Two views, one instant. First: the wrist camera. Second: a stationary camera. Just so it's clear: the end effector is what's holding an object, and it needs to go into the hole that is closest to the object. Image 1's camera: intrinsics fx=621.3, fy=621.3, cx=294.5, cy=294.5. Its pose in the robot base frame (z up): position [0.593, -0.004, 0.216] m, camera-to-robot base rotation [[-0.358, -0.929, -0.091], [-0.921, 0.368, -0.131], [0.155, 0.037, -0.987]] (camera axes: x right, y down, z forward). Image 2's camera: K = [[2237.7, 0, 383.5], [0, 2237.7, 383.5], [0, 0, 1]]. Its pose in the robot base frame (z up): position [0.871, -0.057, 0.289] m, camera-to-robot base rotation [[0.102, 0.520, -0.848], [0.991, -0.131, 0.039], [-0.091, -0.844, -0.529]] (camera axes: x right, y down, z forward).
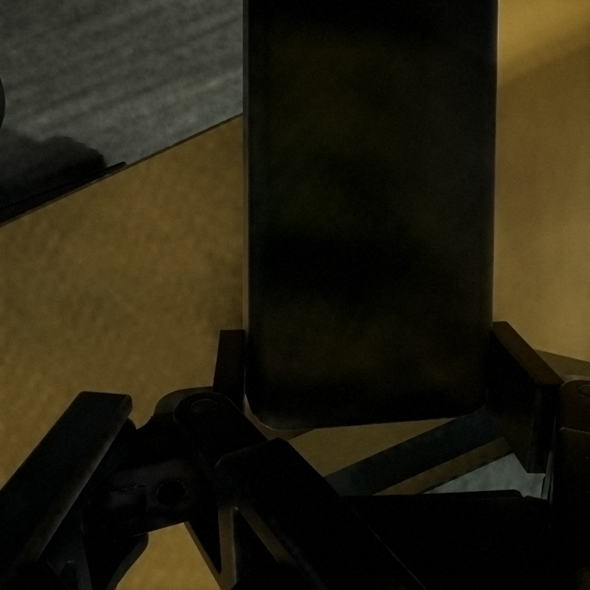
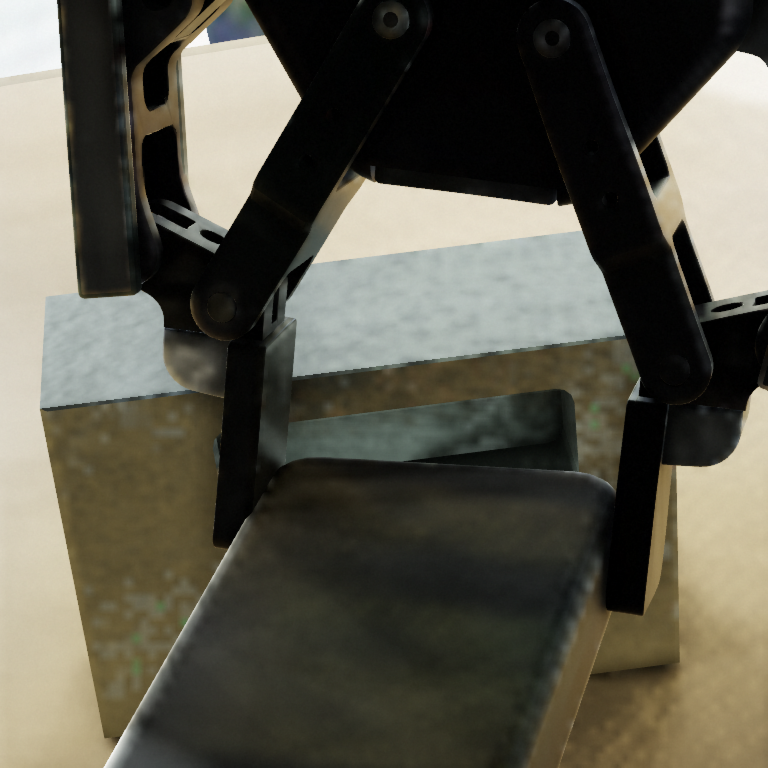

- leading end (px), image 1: (363, 415)
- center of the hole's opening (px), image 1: (413, 455)
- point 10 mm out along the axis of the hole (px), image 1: (400, 421)
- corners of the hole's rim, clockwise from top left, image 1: (291, 490), (502, 398), (546, 417), (305, 524)
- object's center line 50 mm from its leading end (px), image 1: (364, 227)
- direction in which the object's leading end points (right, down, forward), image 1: [0.01, 0.99, 0.15]
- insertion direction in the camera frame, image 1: [0.36, 0.93, 0.09]
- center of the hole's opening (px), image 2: (398, 462)
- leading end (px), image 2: (455, 507)
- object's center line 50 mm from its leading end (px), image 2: (388, 659)
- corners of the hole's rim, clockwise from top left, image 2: (210, 432), (575, 386), (580, 492), (226, 537)
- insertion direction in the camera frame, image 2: [-0.10, -0.52, 0.85]
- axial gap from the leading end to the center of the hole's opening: 15 mm
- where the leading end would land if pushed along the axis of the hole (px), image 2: (445, 460)
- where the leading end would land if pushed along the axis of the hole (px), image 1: (383, 467)

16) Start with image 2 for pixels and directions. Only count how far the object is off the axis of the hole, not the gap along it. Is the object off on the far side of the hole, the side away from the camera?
Yes

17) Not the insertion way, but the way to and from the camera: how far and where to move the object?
2 mm closer to the camera

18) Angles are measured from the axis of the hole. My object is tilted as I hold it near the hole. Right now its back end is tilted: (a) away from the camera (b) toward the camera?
b

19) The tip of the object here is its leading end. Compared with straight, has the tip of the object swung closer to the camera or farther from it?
farther

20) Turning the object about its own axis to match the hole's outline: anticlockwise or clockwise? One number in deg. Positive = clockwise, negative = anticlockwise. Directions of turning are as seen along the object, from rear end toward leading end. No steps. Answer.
-1

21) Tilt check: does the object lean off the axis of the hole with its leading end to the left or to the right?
right

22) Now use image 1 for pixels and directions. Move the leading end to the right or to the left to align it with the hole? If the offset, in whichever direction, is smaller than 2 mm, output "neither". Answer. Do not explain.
right
